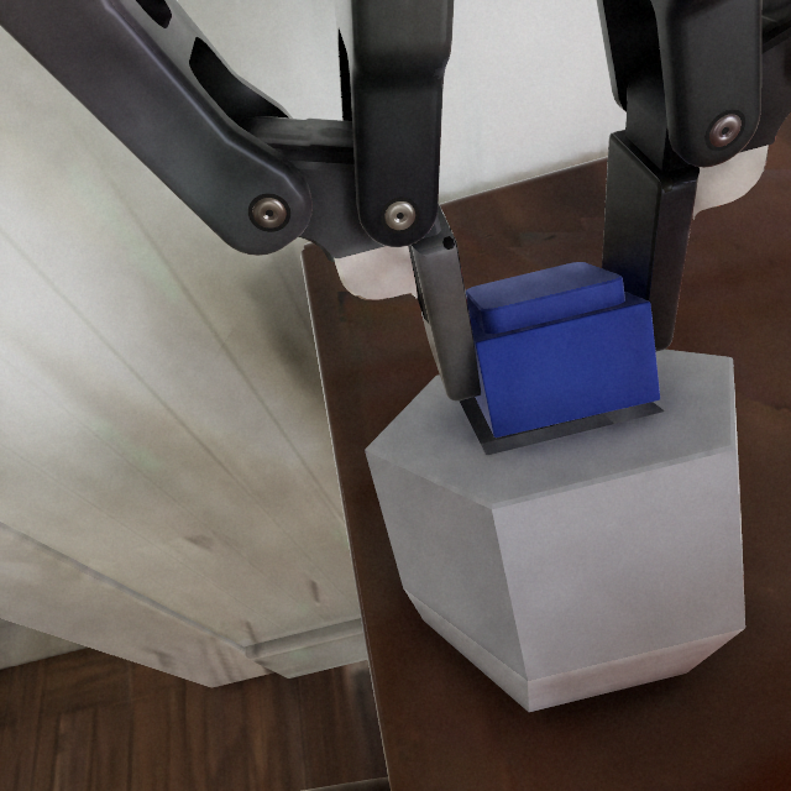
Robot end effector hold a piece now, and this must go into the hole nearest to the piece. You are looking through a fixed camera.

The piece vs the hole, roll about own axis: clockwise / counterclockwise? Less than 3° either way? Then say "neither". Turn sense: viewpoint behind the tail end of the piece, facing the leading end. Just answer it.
neither
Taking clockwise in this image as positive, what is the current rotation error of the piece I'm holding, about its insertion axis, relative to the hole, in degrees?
+2°
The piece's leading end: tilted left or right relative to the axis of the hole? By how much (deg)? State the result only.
0°
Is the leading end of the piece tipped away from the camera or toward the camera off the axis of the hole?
Toward
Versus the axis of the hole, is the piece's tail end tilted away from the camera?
Yes
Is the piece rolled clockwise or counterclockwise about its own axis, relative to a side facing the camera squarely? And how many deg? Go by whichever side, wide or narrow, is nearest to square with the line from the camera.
Counterclockwise, 12°
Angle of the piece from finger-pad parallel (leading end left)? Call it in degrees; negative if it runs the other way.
1
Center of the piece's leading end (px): (554, 393)
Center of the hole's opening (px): (547, 401)
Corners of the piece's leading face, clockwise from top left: (470, 387), (602, 356), (661, 400), (494, 439)
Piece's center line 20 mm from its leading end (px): (539, 301)
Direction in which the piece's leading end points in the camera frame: [0.23, 0.92, 0.31]
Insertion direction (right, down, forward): [0.23, 0.91, 0.34]
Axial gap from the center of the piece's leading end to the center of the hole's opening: 1.9 mm
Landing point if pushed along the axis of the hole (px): (555, 401)
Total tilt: 2°
